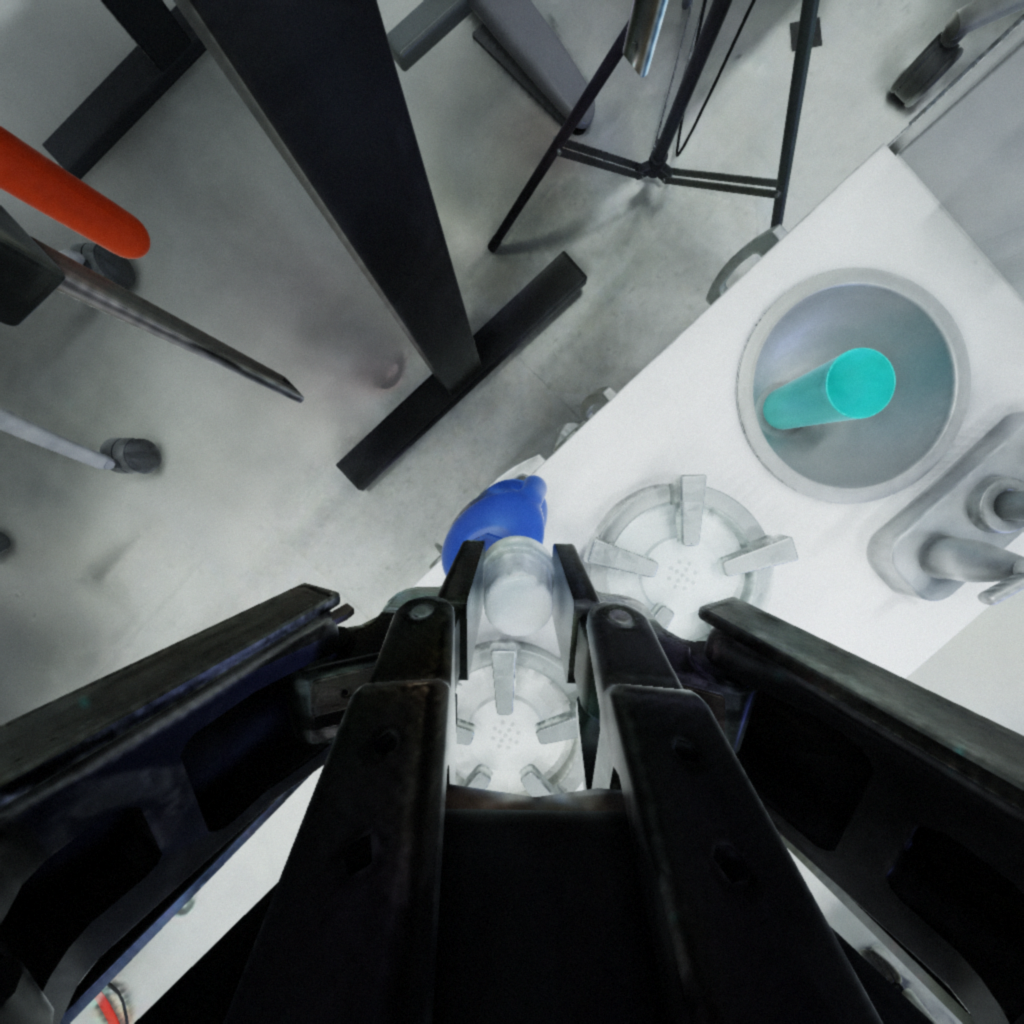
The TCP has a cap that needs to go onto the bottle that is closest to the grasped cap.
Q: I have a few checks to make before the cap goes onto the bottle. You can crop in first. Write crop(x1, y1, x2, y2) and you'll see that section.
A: crop(430, 470, 590, 630)
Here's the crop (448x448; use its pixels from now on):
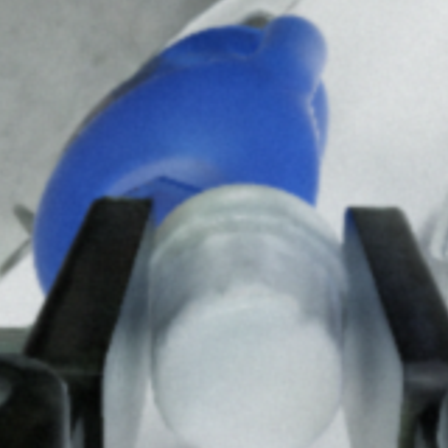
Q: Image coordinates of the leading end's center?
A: [244, 277]
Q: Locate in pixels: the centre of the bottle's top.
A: [162, 248]
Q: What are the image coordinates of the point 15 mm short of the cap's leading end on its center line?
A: [246, 340]
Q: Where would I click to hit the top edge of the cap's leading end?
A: [245, 180]
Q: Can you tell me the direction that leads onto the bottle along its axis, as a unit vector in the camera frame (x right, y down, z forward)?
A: [0.00, -0.05, 1.00]
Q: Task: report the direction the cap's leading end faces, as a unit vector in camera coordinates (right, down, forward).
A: [0.00, -0.29, 0.96]
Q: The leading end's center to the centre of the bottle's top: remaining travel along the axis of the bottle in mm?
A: Unclear from nearly end-on: about 20 to 35 mm. A look from the side would settle it.
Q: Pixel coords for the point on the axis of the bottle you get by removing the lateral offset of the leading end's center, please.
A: [148, 282]
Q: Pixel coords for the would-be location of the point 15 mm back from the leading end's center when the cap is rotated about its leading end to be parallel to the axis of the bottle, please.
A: [246, 307]
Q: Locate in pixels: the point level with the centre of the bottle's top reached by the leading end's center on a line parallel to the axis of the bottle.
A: [242, 243]
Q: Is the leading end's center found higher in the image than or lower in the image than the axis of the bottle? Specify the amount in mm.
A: 0.7 mm higher
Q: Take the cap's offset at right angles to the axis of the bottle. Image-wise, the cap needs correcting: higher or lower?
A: Lower
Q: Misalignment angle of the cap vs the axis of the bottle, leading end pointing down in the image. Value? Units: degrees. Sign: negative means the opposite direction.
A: -14
